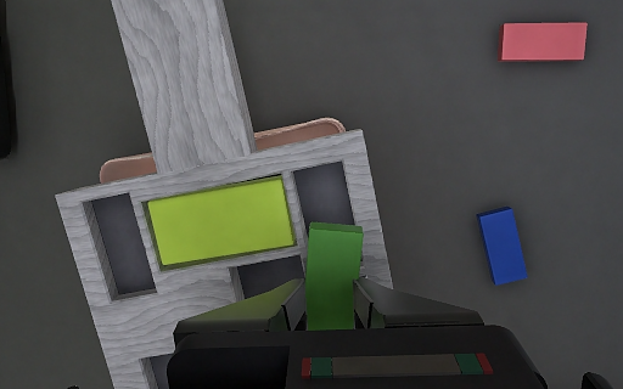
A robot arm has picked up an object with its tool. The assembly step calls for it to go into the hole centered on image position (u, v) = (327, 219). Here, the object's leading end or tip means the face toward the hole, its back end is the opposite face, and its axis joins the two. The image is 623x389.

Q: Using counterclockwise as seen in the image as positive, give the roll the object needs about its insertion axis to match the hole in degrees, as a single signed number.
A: 16
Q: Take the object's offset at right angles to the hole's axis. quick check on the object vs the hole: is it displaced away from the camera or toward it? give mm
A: away from the camera, 17.1 mm
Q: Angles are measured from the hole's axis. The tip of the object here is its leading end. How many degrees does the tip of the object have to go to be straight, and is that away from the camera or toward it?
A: 6°, away from the camera
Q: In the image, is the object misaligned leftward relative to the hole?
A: No
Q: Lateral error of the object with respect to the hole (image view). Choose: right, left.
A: Right
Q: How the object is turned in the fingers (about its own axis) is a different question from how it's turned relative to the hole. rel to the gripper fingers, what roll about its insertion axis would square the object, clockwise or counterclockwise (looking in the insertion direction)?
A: counterclockwise
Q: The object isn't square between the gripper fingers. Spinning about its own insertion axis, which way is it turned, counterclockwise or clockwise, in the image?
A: clockwise
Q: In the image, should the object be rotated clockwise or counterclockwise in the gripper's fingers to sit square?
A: counterclockwise
